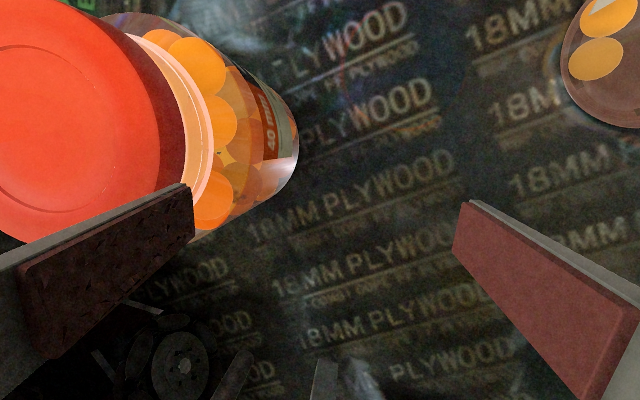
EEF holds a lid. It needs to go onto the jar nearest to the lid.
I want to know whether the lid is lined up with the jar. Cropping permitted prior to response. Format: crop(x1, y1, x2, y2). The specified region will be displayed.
crop(0, 0, 360, 360)
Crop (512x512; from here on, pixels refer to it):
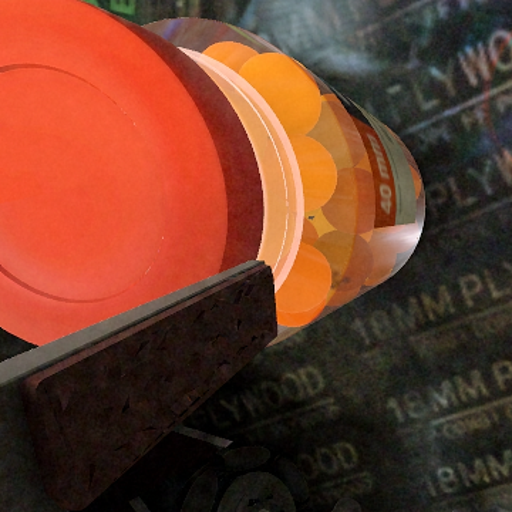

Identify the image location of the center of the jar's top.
[133, 196]

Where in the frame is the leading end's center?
[110, 192]

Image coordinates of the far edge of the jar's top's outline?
[7, 190]

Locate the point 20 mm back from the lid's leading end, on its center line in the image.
[57, 191]

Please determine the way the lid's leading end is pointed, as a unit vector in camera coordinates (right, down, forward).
[0.06, -0.23, 0.97]

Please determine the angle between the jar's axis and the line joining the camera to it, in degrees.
47°

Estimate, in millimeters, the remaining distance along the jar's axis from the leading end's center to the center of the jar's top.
8 mm

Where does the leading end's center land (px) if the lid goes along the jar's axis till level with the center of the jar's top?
[128, 192]

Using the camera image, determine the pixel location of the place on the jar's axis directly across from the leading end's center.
[114, 195]

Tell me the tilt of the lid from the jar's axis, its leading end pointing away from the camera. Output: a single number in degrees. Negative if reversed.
4

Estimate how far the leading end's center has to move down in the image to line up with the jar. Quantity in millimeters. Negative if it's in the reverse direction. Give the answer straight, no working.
1

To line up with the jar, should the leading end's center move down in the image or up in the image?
down

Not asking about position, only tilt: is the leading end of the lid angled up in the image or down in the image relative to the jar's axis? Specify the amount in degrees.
up, 2°

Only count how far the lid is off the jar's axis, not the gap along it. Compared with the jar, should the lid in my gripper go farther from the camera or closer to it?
It should go closer to the camera.
